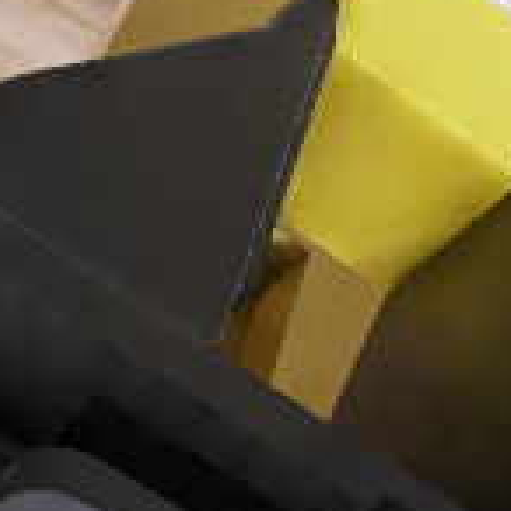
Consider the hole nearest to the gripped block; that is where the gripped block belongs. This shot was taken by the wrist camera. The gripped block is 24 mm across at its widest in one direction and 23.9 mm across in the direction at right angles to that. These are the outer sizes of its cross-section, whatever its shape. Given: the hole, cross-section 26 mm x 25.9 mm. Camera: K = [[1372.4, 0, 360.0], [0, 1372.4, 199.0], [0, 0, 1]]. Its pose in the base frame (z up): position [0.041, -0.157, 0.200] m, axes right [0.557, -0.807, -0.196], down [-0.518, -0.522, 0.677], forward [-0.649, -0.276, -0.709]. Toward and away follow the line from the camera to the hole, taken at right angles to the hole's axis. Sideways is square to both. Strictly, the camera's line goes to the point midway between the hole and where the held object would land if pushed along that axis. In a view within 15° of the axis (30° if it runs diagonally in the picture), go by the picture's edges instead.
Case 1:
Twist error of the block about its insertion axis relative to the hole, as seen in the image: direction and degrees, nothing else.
clockwise 3°
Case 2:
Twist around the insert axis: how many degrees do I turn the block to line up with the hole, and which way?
3°, counterclockwise
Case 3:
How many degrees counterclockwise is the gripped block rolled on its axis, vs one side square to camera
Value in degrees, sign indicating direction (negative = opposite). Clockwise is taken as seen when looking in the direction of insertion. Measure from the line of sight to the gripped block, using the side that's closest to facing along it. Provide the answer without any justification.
16
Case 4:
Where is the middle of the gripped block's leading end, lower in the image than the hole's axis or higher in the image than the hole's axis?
Lower
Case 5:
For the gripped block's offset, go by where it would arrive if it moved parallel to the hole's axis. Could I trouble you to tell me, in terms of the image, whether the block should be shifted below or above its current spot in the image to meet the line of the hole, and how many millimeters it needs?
Above, 2 mm
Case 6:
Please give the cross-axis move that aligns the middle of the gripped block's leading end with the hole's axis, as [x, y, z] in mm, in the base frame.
[0.0, 0.4, -3.8]
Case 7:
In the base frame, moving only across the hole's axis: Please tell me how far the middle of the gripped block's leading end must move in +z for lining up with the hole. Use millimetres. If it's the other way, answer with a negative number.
-4
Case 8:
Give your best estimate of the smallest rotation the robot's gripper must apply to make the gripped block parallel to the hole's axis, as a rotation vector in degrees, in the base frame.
[0, -1, 0]
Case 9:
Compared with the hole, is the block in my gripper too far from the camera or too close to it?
It's too close to the camera.
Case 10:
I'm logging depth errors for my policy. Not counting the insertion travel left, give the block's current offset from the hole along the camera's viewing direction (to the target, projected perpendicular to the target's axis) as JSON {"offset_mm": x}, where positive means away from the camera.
{"offset_mm": -4}
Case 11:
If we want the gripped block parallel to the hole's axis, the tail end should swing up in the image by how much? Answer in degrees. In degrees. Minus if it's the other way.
0
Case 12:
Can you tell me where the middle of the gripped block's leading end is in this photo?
(328,169)
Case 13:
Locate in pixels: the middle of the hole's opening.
(208,269)
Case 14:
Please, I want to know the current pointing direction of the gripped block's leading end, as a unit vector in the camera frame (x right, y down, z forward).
[-0.56, 0.53, 0.64]
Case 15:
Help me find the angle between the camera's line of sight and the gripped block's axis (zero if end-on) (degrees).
50
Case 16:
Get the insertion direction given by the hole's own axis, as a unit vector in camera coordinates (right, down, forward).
[-0.56, 0.52, 0.65]
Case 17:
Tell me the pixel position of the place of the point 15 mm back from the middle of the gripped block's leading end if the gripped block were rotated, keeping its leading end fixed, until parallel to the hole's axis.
(403,95)
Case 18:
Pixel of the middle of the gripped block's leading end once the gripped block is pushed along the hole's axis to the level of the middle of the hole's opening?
(203,292)
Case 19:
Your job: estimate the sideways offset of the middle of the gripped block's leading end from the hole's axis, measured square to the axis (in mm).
4
